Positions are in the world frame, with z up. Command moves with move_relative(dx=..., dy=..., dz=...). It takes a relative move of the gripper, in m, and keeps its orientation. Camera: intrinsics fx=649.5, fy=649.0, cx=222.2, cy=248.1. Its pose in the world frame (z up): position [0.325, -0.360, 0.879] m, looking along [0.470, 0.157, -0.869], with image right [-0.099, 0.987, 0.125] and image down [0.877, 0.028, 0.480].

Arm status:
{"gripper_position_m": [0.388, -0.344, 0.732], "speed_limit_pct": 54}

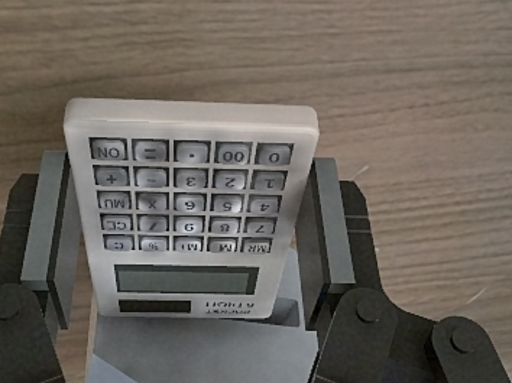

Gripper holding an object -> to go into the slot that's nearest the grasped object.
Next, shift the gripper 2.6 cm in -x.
move_relative(dx=-0.026, dy=0.000, dz=0.000)
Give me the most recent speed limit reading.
54%
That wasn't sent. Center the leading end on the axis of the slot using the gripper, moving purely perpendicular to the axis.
move_relative(dx=-0.001, dy=0.012, dz=-0.006)
